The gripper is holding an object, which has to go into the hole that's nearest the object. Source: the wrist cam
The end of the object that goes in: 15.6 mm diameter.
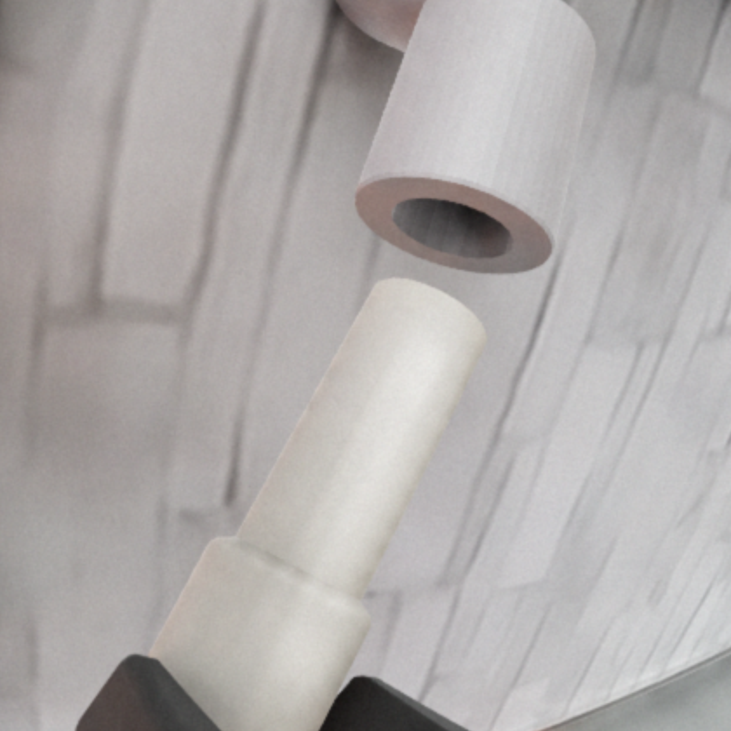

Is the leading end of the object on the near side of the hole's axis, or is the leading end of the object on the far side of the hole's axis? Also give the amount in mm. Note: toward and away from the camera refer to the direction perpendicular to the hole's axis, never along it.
far side, 0.1 mm
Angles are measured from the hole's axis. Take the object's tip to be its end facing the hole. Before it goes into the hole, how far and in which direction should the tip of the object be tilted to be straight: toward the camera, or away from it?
5° toward the camera
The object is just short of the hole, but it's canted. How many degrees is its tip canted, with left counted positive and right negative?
-11°
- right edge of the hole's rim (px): (513, 247)
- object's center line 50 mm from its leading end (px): (240, 678)
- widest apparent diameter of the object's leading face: 124 px
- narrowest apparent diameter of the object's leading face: 47 px
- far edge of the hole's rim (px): (445, 253)
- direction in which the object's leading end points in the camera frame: [0.40, -0.77, 0.50]
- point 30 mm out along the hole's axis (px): (389, 451)
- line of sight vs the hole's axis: 66 degrees
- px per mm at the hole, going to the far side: 3.1
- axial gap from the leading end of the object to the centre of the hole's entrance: 11.7 mm
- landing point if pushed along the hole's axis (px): (454, 230)
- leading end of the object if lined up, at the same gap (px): (428, 312)
